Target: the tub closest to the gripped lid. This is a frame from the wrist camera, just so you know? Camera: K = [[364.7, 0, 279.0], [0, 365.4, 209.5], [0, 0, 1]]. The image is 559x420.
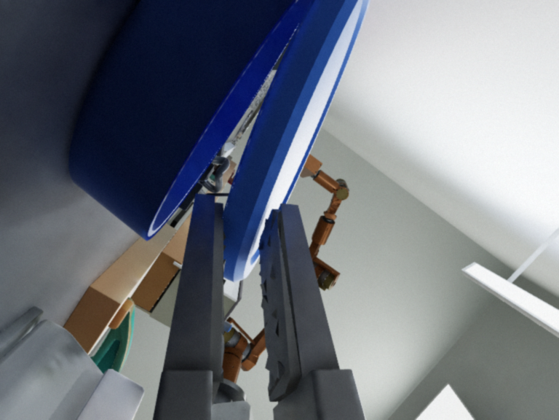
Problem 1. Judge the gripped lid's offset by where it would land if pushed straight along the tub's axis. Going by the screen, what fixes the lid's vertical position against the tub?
Bring it lower
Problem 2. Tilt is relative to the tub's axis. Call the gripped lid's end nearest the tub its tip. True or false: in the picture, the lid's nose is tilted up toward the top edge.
False
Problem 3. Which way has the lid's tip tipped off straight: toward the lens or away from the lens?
Away from the lens, by 11.1°.
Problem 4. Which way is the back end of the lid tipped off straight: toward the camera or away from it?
The back end is tipped toward the camera.
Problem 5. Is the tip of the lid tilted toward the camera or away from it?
away
